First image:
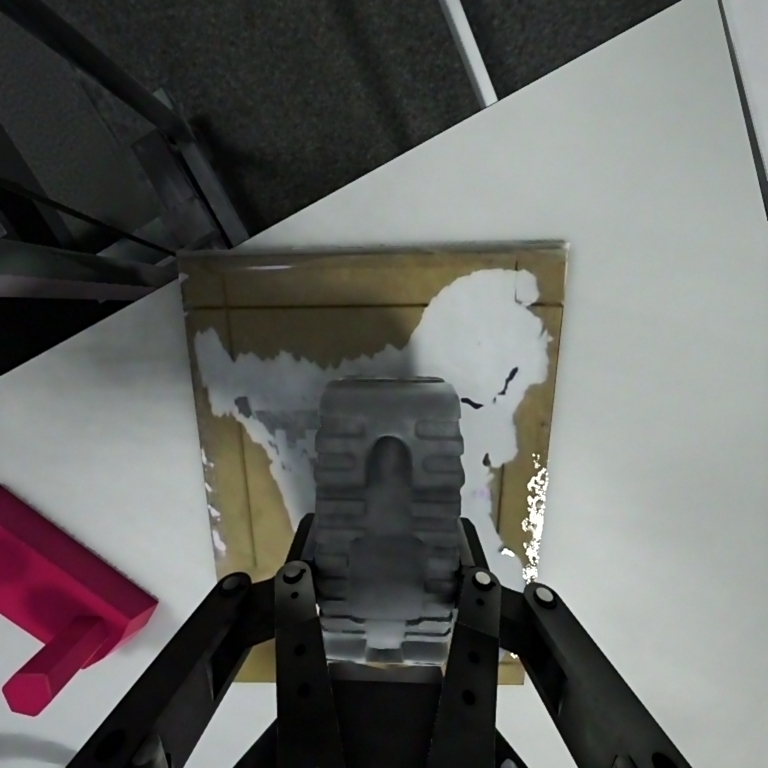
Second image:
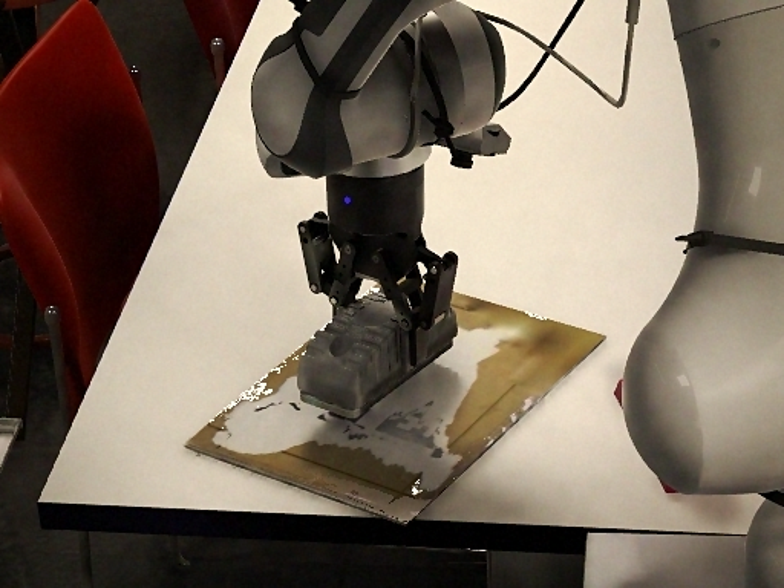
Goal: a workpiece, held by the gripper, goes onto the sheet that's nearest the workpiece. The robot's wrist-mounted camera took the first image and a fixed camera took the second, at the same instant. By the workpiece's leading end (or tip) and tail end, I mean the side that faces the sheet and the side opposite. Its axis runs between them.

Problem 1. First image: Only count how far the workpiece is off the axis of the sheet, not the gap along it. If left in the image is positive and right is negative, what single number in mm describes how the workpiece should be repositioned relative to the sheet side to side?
+10.0 mm

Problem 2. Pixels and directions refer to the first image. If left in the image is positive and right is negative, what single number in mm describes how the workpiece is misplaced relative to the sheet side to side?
-10.0 mm

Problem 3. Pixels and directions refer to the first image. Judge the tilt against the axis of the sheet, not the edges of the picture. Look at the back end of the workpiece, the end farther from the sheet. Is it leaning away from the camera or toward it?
Away

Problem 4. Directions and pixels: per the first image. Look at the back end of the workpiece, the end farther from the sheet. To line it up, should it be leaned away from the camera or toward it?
Toward it

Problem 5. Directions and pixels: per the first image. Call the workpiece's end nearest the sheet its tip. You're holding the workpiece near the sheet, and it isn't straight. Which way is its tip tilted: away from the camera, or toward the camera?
toward

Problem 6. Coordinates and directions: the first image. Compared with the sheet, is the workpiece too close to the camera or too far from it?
Too close

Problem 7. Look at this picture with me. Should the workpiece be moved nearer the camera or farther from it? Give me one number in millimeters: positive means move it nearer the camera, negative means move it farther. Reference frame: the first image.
-13.1 mm
